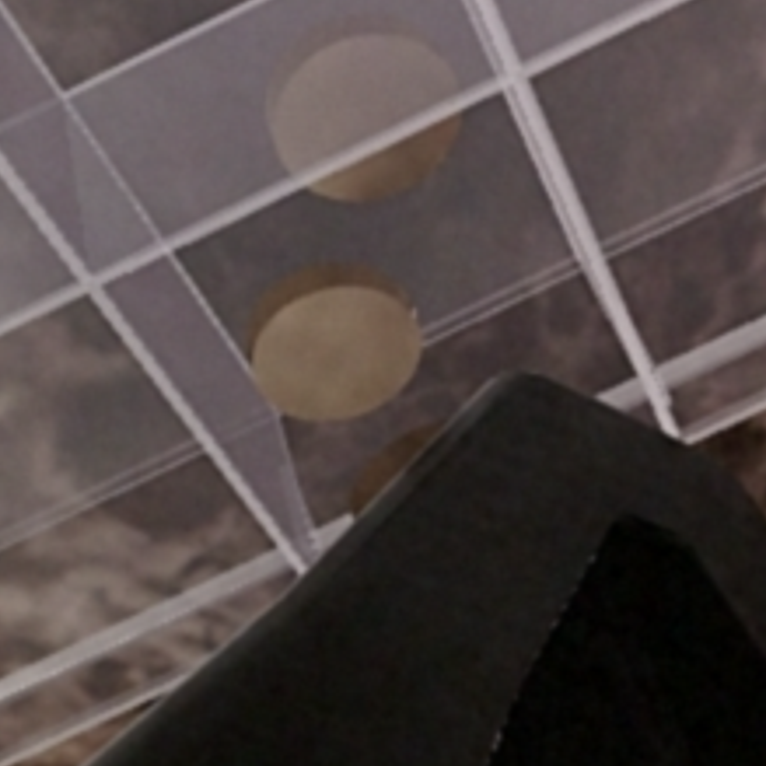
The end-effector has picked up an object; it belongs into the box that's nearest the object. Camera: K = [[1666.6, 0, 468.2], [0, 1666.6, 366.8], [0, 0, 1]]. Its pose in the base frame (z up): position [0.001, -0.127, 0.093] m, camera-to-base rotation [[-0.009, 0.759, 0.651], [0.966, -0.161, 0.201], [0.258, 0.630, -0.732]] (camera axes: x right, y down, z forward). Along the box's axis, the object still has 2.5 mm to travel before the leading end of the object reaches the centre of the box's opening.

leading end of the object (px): (442, 469)
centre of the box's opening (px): (413, 371)
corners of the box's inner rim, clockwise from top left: (101, 286), (514, 85), (669, 440), (332, 599)
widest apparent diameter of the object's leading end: 198 px
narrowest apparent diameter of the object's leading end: 126 px
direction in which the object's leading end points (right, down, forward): [-0.26, -0.69, 0.68]
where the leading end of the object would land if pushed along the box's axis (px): (432, 441)

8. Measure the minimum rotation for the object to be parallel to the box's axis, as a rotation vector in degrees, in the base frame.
[0, -4, 0]

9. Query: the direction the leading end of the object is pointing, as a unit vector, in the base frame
[-0.08, 0.00, -1.00]

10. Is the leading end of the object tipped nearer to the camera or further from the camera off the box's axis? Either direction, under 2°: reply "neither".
nearer

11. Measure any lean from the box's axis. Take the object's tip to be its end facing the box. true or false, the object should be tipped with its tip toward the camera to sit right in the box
false

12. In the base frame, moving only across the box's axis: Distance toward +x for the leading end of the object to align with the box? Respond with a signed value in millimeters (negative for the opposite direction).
-6

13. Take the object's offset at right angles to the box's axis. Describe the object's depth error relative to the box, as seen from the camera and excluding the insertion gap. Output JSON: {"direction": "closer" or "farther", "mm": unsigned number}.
{"direction": "farther", "mm": 6}

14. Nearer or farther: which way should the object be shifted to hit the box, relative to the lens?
Nearer
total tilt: 4°
